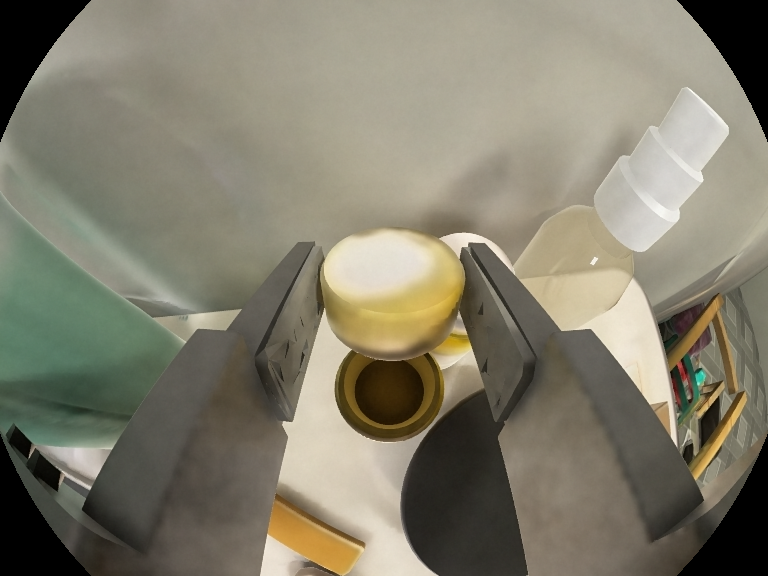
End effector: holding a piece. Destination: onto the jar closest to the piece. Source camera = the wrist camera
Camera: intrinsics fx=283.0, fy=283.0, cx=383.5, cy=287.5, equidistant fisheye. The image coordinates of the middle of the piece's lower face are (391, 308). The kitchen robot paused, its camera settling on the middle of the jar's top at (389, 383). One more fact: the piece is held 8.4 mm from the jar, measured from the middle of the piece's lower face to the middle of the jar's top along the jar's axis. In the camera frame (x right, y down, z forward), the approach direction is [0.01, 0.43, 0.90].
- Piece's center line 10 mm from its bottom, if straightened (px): (392, 291)
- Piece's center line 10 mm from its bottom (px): (392, 277)
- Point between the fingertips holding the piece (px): (391, 272)
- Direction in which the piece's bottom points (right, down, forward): [0.00, 0.73, 0.68]
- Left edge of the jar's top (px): (338, 383)
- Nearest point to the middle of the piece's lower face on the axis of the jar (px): (389, 380)
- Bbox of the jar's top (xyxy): [339, 335, 440, 434]
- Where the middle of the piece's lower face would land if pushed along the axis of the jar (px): (391, 319)
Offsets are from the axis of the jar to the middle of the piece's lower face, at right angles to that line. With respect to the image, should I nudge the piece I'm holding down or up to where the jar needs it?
down
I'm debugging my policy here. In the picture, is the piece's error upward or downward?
Upward
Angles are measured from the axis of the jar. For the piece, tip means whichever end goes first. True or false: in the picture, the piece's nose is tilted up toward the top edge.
False
